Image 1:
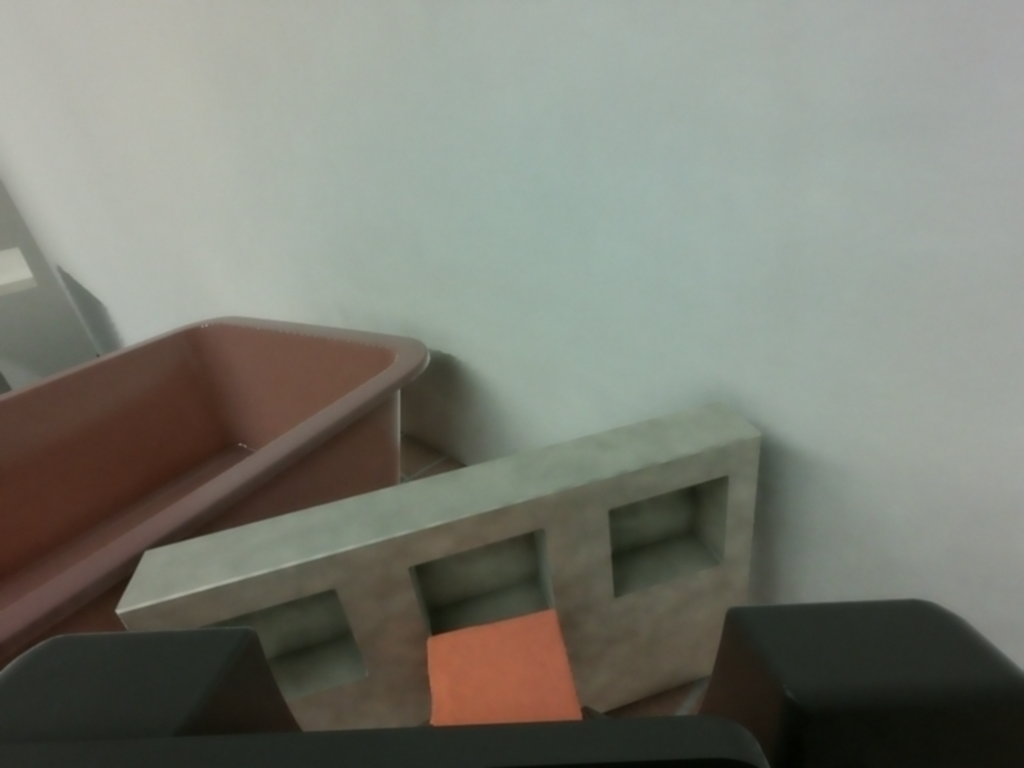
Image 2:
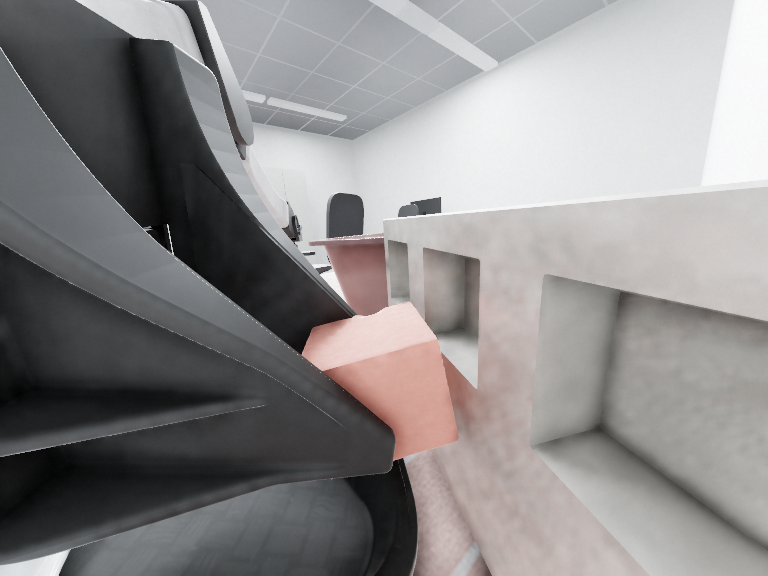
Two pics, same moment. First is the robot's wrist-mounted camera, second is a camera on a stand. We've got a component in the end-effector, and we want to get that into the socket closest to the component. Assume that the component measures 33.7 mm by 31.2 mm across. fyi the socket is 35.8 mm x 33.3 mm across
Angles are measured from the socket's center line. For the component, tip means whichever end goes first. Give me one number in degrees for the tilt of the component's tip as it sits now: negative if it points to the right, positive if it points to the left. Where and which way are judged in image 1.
-6°
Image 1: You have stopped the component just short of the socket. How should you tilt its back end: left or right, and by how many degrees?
Right, 6°
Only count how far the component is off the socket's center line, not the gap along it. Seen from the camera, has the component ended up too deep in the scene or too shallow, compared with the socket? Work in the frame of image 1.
Too deep
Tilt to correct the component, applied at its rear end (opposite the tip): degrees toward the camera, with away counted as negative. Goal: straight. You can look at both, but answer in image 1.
10°
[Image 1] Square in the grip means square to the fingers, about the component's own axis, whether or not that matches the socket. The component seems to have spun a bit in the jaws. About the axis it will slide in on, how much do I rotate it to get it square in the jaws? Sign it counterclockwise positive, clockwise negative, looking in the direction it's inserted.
-5°
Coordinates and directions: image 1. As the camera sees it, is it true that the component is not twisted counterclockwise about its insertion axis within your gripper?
No
